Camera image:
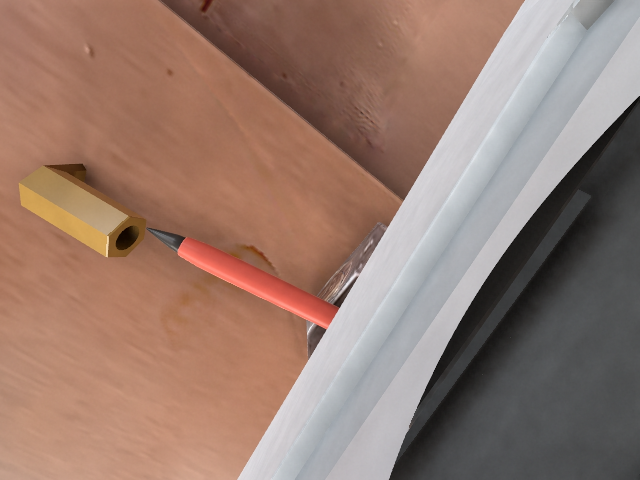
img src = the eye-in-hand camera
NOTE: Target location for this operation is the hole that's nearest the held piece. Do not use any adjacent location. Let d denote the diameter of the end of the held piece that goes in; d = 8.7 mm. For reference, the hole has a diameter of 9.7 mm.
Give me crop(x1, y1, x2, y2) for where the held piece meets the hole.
crop(70, 130, 240, 300)
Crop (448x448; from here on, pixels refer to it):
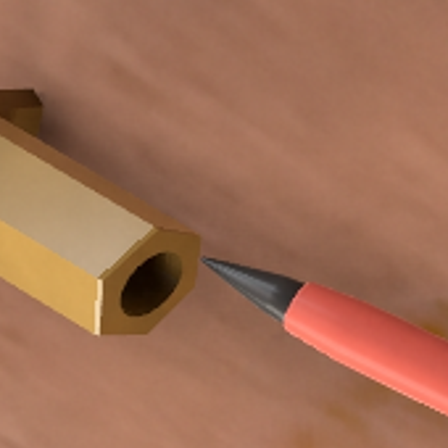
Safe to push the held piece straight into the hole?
Not yet. Tilt the held piece's tail end 5° down in the image and 11° closer to the camera, pivoting on its leading end. Move the held piece 6.0 mm down in the image and 0.5 mm closer to the camera. Then guide it straight in.
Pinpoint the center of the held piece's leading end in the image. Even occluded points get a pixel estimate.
[201, 258]
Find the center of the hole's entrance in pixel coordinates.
[152, 284]
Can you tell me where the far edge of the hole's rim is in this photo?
[171, 294]
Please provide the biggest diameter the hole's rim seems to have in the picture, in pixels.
79 px
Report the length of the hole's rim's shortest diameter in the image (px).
44 px
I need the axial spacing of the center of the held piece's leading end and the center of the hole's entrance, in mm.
2.9 mm
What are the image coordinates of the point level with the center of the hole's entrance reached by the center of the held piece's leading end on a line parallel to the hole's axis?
[184, 248]
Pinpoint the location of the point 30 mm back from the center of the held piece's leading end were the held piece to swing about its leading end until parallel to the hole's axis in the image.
[391, 370]
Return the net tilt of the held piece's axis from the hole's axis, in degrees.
12°
